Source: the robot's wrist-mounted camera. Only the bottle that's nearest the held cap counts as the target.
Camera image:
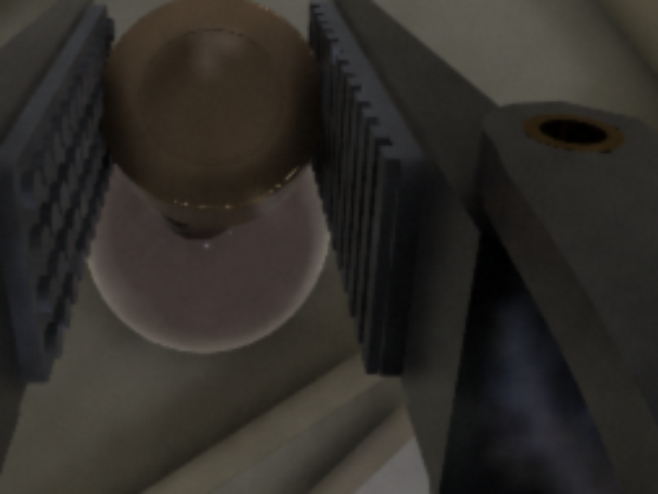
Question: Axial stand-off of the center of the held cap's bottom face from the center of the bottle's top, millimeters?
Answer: Hard to tell from nearly end-on: roughly 51 to 69 mm. A look from the side would settle it.
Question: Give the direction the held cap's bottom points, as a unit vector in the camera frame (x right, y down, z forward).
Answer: [0.00, 0.24, 0.97]
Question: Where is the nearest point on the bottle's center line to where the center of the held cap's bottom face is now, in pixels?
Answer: (165, 91)
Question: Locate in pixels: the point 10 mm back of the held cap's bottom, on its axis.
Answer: (212, 108)
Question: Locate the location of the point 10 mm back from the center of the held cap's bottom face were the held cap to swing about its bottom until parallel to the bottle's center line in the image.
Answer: (211, 109)
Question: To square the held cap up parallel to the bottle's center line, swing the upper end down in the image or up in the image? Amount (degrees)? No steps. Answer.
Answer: 1 degree down
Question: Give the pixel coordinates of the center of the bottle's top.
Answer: (192, 176)
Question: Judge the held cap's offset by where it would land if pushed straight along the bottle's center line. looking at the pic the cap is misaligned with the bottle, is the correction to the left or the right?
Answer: to the left
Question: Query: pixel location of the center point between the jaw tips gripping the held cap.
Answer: (212, 78)
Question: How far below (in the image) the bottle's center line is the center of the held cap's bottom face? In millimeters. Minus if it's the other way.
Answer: 5.9
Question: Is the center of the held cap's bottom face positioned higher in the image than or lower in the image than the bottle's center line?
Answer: lower
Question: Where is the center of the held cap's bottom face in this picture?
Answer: (213, 129)
